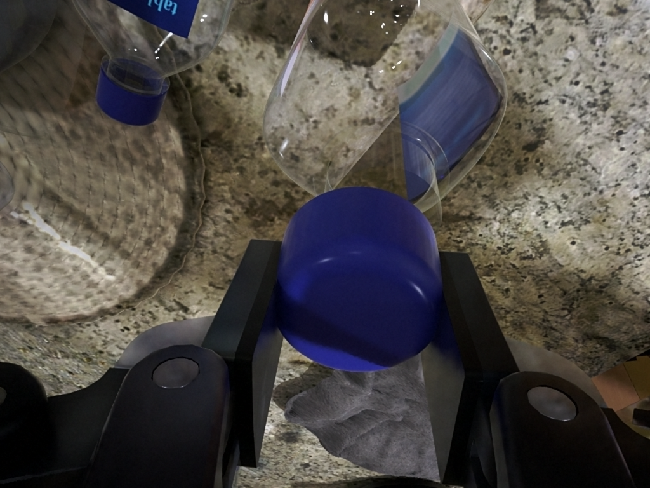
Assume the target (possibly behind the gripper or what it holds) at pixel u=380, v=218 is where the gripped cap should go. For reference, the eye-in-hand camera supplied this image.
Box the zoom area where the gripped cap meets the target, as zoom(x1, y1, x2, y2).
zoom(190, 90, 450, 350)
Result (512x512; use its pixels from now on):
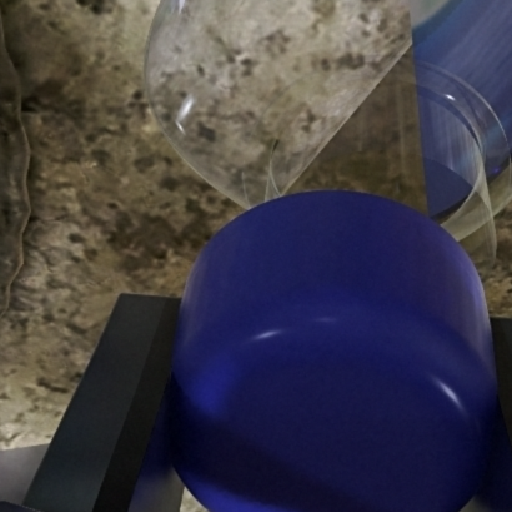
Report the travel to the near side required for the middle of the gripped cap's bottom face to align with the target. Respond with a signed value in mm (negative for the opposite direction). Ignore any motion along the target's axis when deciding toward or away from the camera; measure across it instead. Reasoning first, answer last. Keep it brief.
Leading end at (332, 320), target at (375, 253)
Gap along the axis ≈ 7.8 mm
Pushed straight on, it lands at (334, 274)
Its miss has a component of 21.7 px to the far side
Scale that way ≈ 7.32 px/mm
Offset = 21.7 / 7.32 = 3.0 mm
So: 3.0
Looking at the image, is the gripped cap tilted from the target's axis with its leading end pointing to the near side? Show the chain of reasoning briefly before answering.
If it were straight, the gripped cap would be seen about 41° from end-on
It's seen about 37° from end-on
Its tail end leans 41 - 37 = 4° to the near side, so its leading end points to the far side
So: No
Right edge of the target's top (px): (497, 254)
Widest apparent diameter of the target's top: 237 px
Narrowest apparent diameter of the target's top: 189 px
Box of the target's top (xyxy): [258, 150, 495, 340]
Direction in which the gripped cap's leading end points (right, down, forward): [0.08, -0.59, 0.81]
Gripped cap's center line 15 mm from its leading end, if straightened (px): (327, 428)
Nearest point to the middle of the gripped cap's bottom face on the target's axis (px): (376, 299)
